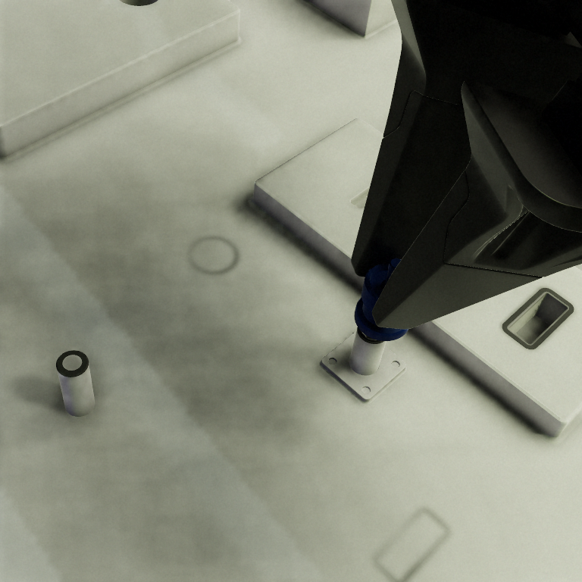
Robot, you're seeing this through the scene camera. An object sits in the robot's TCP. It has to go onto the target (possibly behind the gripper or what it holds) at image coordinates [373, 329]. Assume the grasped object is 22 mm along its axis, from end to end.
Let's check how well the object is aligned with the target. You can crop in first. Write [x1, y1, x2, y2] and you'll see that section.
[320, 250, 460, 390]
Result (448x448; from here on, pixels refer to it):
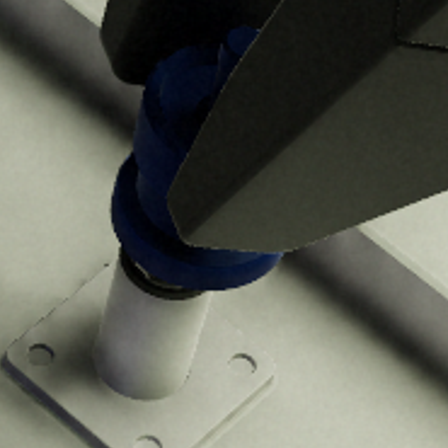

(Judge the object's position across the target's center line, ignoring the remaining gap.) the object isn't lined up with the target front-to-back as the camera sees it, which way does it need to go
back, away from the camera

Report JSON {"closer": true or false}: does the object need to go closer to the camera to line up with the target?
{"closer": false}

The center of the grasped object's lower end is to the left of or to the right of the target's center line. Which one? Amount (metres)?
right, 0.0014 m

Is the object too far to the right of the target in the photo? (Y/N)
Y

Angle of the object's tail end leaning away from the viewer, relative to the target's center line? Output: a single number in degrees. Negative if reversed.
0

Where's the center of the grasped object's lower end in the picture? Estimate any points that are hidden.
(198, 221)

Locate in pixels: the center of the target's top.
(171, 254)

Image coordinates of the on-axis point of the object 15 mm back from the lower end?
(231, 101)

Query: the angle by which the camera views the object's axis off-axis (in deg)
39°

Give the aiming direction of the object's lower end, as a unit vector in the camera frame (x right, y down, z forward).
[-0.08, 0.63, 0.77]

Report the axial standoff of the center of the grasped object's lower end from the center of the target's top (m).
0.0061 m

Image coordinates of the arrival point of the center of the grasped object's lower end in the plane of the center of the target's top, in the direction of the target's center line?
(185, 266)
